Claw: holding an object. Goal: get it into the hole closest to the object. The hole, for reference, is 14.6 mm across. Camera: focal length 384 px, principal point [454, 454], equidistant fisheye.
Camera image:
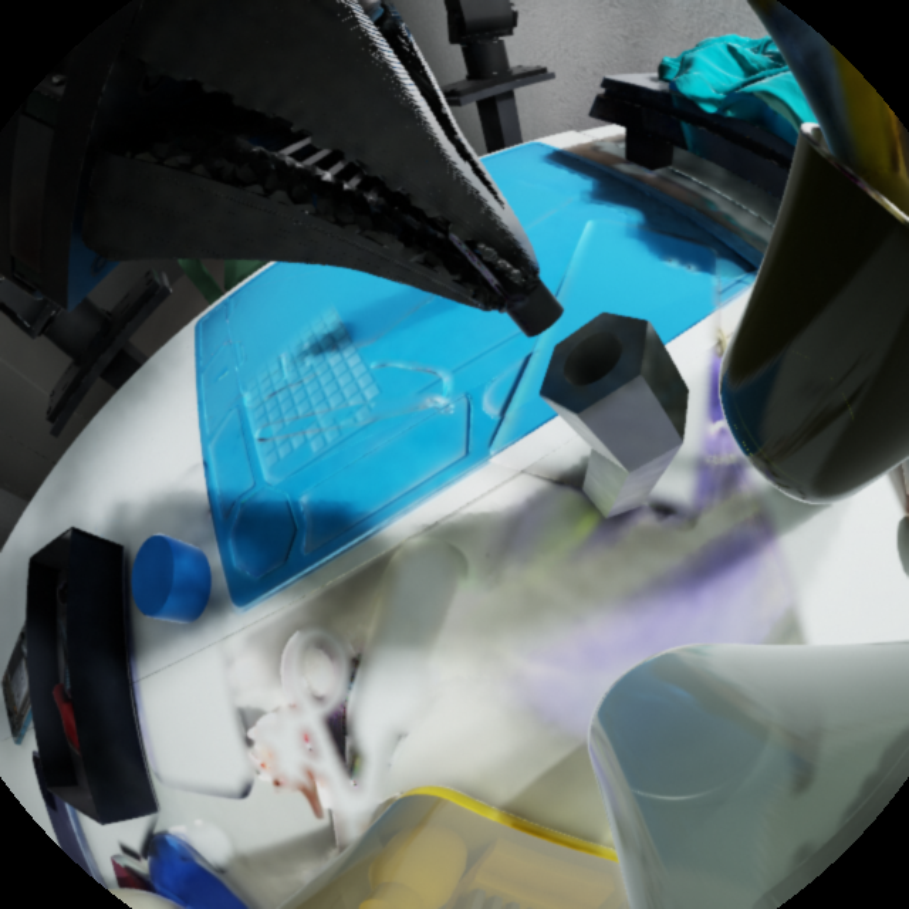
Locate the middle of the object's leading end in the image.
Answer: [544, 322]
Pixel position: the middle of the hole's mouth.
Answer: [592, 357]
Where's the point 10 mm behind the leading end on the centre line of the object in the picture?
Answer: [516, 287]
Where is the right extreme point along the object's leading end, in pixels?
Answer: [563, 307]
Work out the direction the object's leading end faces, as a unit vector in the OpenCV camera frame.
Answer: [0.68, 0.62, 0.39]
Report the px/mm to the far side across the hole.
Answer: 2.8
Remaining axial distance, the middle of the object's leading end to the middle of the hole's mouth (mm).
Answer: 8.8 mm
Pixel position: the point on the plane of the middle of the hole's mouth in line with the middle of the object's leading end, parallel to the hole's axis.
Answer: [567, 347]
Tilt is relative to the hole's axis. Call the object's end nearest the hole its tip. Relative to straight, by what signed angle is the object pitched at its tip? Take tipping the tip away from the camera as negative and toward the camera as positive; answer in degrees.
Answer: +10°
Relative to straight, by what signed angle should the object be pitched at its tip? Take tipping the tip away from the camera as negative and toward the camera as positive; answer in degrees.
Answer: -10°
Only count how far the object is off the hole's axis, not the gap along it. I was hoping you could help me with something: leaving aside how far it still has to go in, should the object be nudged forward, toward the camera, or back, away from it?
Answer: forward
